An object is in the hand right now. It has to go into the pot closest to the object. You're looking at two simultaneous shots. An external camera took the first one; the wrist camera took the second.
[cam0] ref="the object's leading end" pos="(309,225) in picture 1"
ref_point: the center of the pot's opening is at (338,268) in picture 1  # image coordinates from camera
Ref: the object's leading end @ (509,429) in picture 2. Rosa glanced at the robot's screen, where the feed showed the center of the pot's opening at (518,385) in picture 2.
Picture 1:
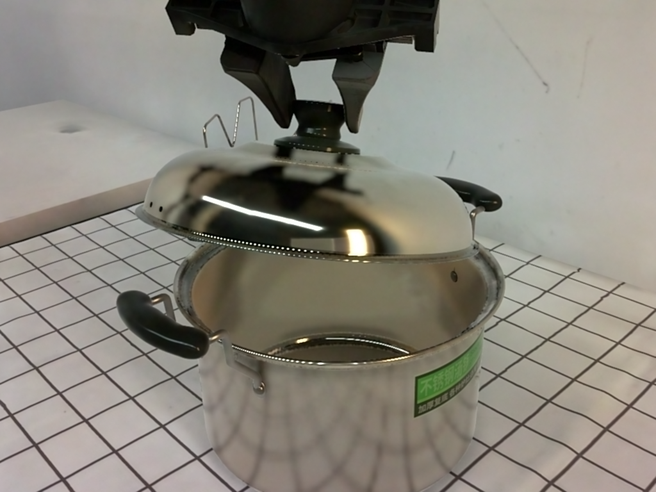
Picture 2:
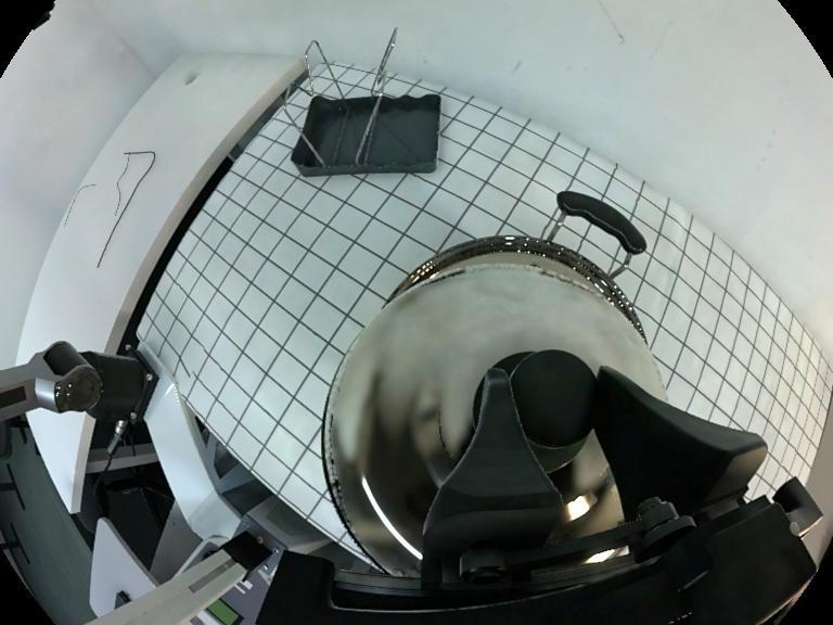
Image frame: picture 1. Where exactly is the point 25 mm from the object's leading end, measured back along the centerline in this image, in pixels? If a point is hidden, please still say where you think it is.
(313,187)
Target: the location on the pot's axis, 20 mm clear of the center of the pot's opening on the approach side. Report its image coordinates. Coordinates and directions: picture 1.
(338,242)
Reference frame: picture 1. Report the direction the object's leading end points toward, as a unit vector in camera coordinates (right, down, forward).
[-0.11, 0.98, 0.18]
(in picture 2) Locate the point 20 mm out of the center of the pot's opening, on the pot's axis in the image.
(524,386)
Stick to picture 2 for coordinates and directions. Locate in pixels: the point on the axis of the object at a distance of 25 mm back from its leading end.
(521,422)
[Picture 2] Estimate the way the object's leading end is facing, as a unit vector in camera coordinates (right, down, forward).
[0.04, 0.47, 0.88]
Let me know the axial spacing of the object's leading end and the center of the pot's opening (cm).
4.2
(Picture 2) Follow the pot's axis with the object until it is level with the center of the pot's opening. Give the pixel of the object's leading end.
(499,420)
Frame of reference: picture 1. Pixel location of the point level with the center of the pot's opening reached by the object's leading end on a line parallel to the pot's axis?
(310,283)
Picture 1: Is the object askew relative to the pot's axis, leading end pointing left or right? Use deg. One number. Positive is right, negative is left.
-8
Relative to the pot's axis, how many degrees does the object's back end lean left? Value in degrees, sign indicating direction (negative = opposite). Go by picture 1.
-8
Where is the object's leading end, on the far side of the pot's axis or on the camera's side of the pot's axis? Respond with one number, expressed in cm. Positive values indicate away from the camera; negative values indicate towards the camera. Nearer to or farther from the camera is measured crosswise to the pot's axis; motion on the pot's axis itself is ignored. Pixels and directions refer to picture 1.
-2.0
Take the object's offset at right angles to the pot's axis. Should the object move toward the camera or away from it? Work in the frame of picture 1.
away
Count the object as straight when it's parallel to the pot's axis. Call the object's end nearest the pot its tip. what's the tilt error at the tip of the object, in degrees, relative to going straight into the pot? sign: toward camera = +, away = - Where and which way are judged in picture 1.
+15°
